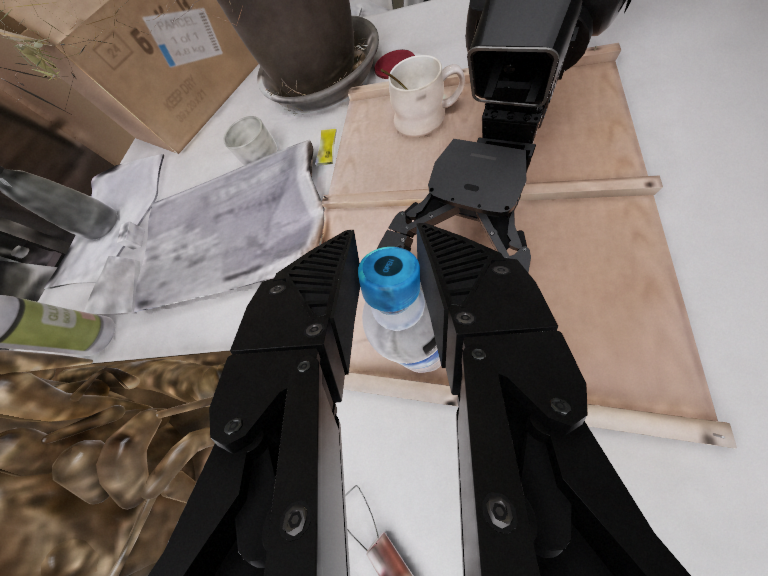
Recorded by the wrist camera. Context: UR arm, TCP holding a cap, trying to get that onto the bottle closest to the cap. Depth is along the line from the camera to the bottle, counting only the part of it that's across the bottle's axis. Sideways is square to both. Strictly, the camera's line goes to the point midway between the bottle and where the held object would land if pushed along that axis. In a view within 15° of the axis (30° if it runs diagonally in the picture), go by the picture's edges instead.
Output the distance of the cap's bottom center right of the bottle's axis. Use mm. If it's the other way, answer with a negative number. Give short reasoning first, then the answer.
Bottom at (390, 288), bottle at (392, 295)
Gap along the axis ≈ 8.4 mm
Pushed straight on, it lands at (393, 293)
Its miss has a component of 1.5 px right
Scale that way ≈ 1.78 px/mm
Offset = 1.5 / 1.78 = 0.8 mm
Answer: 0.8
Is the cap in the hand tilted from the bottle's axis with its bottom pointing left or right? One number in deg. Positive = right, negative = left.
-15
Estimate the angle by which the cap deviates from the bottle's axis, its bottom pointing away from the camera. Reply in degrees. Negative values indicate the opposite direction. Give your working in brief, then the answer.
Bottom at (390, 288)
10 mm back along its center line: (389, 275)
If it were straight, that would be at (386, 281)
The difference has a component of 4.4 px farther from the camera
At about 1.8 px/mm, that's 4.4 / 1.8 = 2.4 mm
Its upper end leans asin(2.4 / 10) = 14° that way, so its bottom points closer to the camera
Answer: -14
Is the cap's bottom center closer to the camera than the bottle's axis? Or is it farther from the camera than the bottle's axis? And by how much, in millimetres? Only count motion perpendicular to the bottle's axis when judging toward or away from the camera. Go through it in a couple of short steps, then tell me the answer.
Bottom at (390, 288), bottle at (392, 295)
Gap along the axis ≈ 8.4 mm
Pushed straight on, it lands at (393, 293)
Its miss has a component of 0.7 px farther from the camera
Scale that way ≈ 1.65 px/mm
Offset = 0.7 / 1.65 = 0.4 mm
Answer: 0.4 mm farther
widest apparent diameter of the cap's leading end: 58 px
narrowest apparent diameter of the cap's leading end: 44 px
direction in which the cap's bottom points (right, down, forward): [0.09, 0.65, 0.76]
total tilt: 21°
